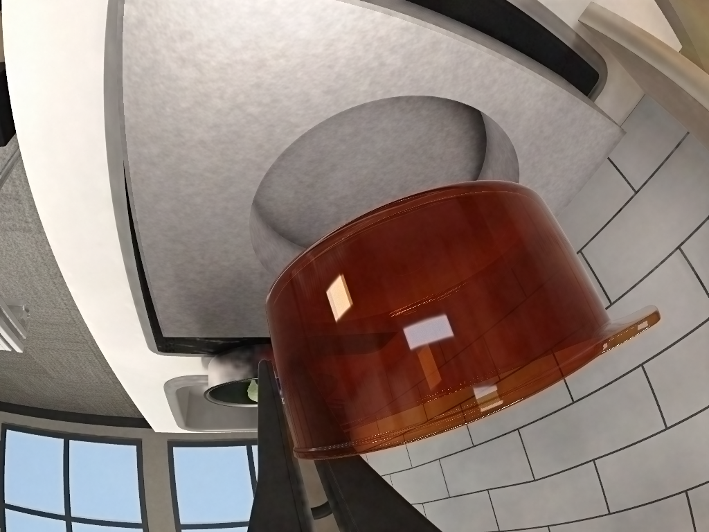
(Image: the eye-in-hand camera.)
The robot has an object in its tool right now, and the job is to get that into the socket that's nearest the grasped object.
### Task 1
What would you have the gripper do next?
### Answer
Swing the object's rear end 14° towards the camera, pivoting on its leading end. Then slide it straight in.
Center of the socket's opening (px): (394, 224)
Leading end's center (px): (408, 266)
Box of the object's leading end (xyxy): [267, 174, 536, 320]
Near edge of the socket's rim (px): (347, 109)
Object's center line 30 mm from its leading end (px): (448, 369)
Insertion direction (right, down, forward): [-0.21, -0.79, 0.57]
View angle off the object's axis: 72°
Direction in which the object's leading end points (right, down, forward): [-0.30, -0.88, 0.37]
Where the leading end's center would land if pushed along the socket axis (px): (393, 224)
